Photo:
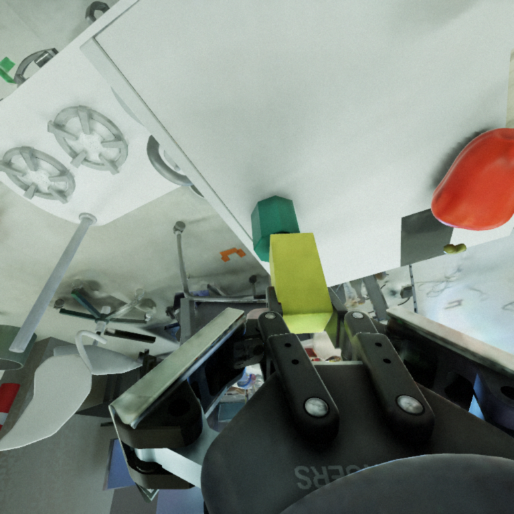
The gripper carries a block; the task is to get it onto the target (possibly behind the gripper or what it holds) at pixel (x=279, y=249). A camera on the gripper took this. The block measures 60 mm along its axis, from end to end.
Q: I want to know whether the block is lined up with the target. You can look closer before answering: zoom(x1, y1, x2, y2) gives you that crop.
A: zoom(200, 170, 370, 340)
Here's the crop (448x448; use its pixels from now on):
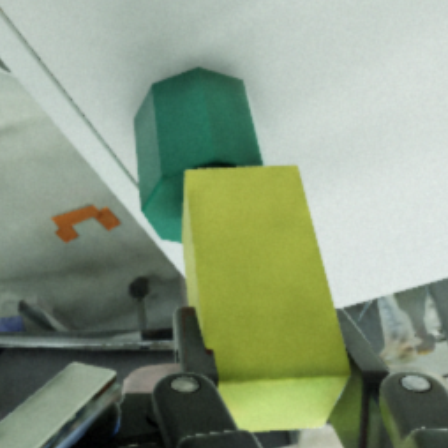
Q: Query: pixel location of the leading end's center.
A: (236, 202)
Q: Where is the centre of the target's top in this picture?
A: (210, 208)
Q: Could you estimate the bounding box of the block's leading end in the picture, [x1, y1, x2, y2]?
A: [181, 162, 298, 237]
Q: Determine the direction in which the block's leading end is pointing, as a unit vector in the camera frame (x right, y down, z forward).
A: [-0.05, -0.79, 0.61]
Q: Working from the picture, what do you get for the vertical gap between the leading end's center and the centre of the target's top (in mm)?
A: 4.1
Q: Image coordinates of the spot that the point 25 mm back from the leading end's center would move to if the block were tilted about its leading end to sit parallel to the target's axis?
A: (250, 277)
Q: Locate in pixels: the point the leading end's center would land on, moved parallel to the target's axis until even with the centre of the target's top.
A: (234, 191)
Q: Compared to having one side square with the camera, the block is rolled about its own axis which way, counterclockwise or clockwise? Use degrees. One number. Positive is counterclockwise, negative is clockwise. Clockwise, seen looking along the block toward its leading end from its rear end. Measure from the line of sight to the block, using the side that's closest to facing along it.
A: -12
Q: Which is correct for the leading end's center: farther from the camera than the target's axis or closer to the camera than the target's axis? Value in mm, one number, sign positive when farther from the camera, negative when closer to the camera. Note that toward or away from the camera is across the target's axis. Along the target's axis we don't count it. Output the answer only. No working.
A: -5.7
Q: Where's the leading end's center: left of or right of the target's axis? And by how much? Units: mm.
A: 7.5 mm right
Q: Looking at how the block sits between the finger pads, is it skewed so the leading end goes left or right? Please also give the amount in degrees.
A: 2° left
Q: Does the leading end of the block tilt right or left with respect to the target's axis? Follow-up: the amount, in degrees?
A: 1° right
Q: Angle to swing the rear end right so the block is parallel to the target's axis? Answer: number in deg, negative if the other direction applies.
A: 1
